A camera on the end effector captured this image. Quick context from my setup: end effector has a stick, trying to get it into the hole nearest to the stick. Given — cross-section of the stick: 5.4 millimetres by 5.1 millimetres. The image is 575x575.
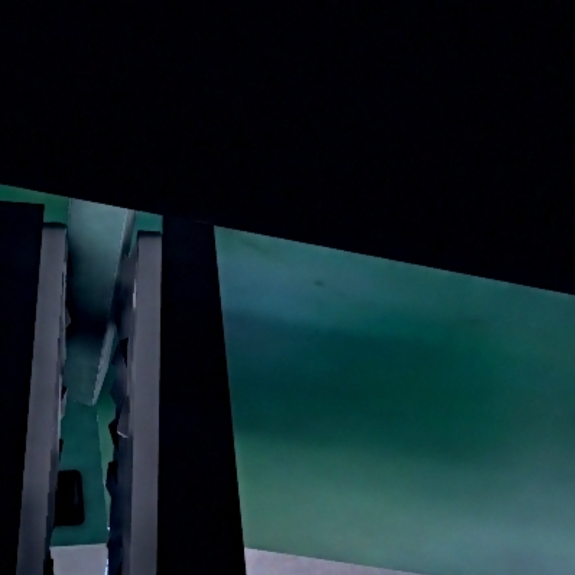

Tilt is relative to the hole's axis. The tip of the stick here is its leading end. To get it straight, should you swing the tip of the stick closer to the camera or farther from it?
closer
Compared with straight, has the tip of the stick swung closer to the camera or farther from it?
farther
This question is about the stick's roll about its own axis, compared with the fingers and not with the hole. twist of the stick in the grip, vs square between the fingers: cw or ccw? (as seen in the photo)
cw
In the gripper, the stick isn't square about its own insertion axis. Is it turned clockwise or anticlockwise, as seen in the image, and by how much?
clockwise, 16°
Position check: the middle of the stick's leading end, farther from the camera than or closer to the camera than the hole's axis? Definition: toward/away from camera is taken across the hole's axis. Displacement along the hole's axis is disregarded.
closer
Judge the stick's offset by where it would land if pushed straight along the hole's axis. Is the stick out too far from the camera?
No
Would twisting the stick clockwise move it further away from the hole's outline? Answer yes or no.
Yes
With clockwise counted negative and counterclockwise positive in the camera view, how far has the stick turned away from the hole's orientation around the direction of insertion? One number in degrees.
-21°
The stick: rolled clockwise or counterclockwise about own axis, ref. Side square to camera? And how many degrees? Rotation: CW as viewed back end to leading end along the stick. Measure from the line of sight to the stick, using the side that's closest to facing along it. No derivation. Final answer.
10° clockwise
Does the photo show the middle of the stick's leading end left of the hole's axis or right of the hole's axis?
right
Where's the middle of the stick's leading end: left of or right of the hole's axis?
right
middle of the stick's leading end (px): [78, 379]
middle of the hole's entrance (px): [54, 498]
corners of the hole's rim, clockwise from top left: [30, 477], [75, 475], [79, 519], [32, 522]
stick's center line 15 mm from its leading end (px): [90, 302]
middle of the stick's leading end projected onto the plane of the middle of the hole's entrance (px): [66, 503]
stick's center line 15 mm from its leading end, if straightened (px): [87, 292]
